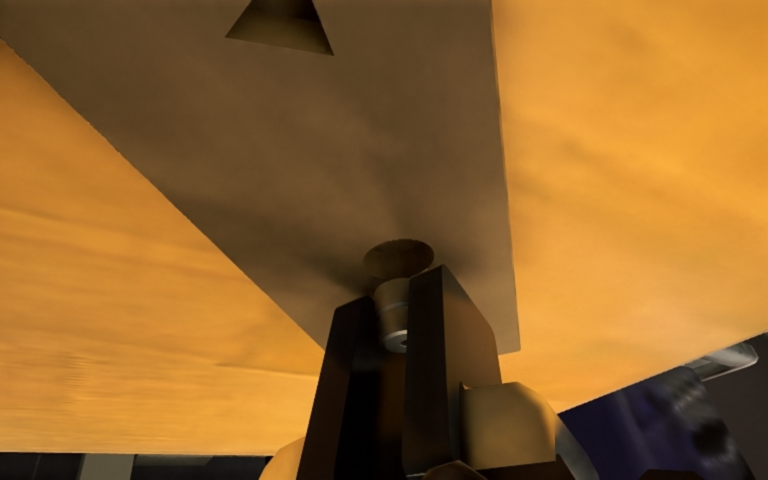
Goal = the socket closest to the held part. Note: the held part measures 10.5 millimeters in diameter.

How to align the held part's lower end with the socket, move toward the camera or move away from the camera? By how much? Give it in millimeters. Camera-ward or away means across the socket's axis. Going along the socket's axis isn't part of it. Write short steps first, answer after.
Leading end at (400, 291), socket at (398, 260)
Gap along the axis ≈ 3.9 mm
Pushed straight in, it lands at (398, 274)
Its miss has a component of 13.5 px away from the camera
Scale that way ≈ 2.7 px/mm
Offset = 13.5 / 2.7 = 5.0 mm
So: toward, 5.0 mm
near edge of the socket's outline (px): (395, 239)
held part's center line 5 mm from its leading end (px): (403, 314)
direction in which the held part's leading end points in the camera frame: [-0.09, -0.80, 0.59]
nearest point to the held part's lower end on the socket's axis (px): (401, 277)
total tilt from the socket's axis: 1 deg
